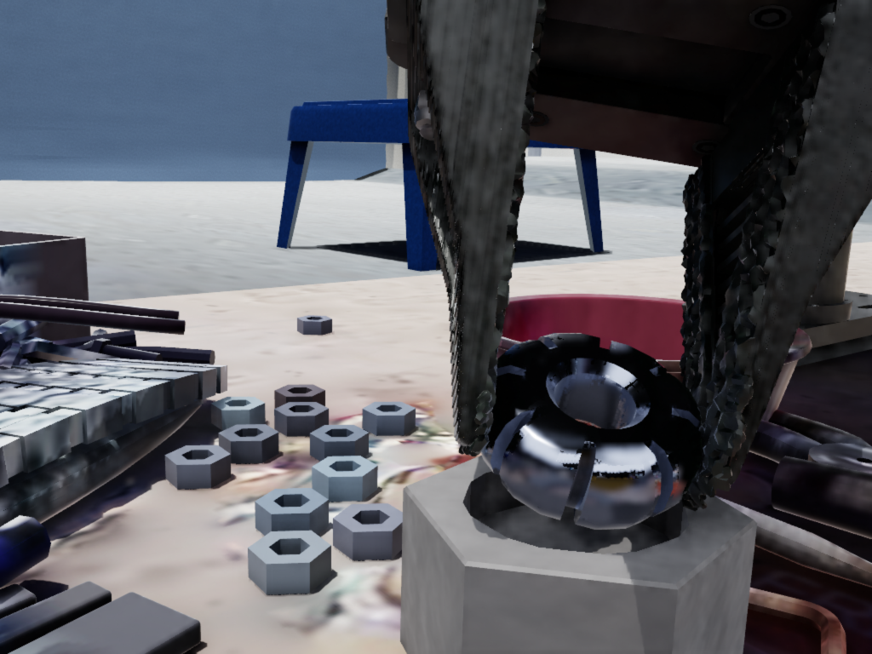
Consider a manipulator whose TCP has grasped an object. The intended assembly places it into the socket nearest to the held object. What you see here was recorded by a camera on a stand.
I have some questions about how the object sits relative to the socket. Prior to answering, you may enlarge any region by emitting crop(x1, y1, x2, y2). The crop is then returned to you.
crop(470, 254, 870, 654)
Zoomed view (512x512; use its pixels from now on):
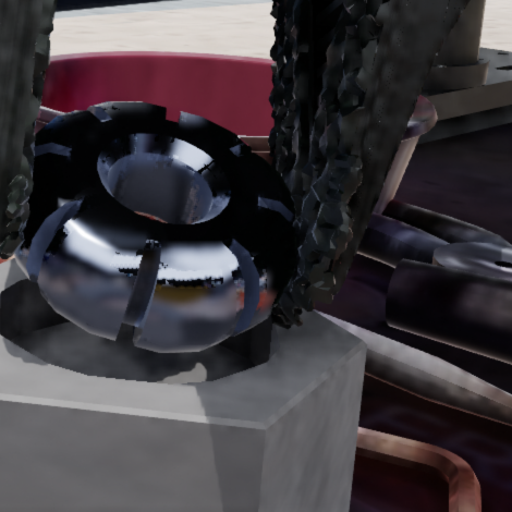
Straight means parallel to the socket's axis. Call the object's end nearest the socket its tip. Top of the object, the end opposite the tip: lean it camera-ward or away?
Away
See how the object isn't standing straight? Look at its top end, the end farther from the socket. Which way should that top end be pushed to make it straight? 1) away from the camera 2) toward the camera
1
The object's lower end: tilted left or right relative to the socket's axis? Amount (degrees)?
left, 10°
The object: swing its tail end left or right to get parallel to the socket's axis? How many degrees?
left, 10°
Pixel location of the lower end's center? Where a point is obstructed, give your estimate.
(137, 256)
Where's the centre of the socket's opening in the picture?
(133, 317)
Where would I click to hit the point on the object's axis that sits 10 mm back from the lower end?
(154, 206)
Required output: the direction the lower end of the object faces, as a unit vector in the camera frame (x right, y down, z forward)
[-0.13, 0.79, 0.60]
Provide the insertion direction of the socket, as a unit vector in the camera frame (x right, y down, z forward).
[-0.03, 0.98, 0.20]
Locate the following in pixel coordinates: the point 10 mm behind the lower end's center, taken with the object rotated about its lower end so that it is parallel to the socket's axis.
(141, 189)
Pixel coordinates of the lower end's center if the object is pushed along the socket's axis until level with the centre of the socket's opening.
(133, 317)
